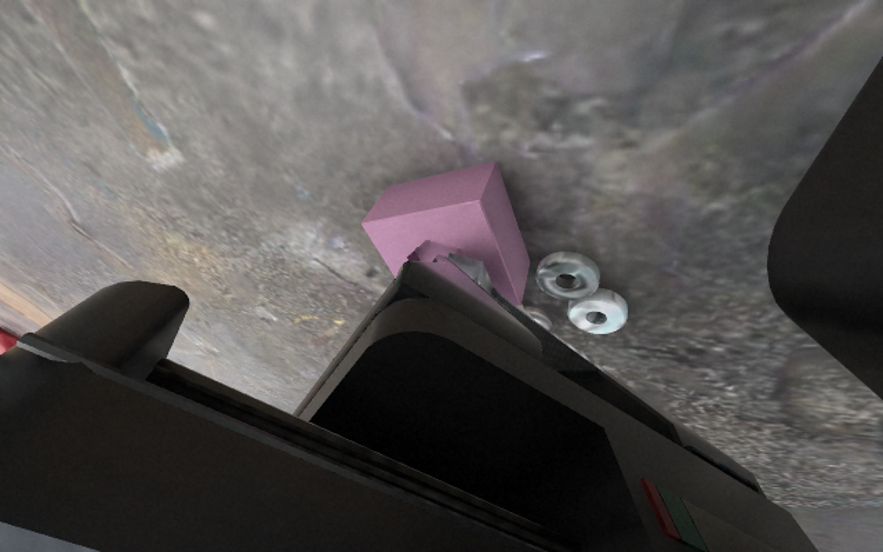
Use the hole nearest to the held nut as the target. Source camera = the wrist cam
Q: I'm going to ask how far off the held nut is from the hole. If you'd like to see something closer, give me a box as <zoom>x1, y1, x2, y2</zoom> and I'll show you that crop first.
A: <zoom>360, 130, 580, 350</zoom>
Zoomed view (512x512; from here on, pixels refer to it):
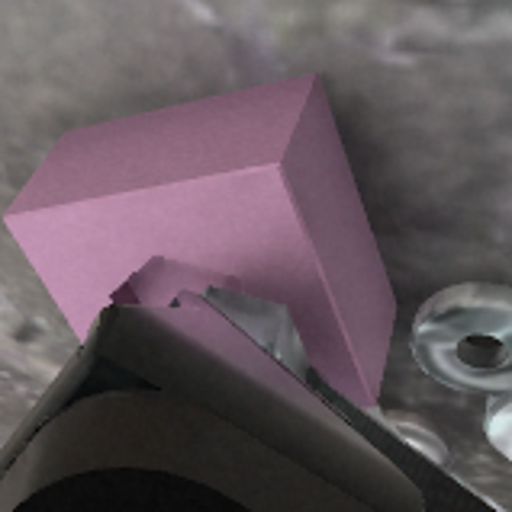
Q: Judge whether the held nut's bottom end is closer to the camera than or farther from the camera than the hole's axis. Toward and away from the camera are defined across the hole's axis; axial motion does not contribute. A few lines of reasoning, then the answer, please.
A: Leading end at (237,341), hole at (188,319)
Gap along the axis ≈ 2.7 mm
Pushed straight in, it lands at (242,328)
Its miss has a component of 11.3 px closer to the camera
Scale that way ≈ 4.58 px/mm
Offset = 11.3 / 4.58 = 2.5 mm
Answer: Closer
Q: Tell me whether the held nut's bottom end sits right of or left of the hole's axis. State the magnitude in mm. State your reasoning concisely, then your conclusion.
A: Leading end at (237,341), hole at (188,319)
Gap along the axis ≈ 2.7 mm
Pushed straight in, it lands at (242,328)
Its miss has a component of 53.6 px right
Scale that way ≈ 6.72 px/mm
Offset = 53.6 / 6.72 = 8.0 mm
Answer: 8.0 mm right
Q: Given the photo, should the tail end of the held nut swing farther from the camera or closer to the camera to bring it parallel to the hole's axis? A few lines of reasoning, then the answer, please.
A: Leading end at (237,341)
10 mm back along its center line: (222,387)
If it were straight, that would be at (219,391)
The difference has a component of 4.2 px closer to the camera
At about 4.59 px/mm, that's 4.2 / 4.59 = 0.9 mm
Its tail end leans asin(0.9 / 10) = 5° that way, so its leading end points farther from the camera
Answer: Farther
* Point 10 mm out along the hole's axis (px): (168,366)
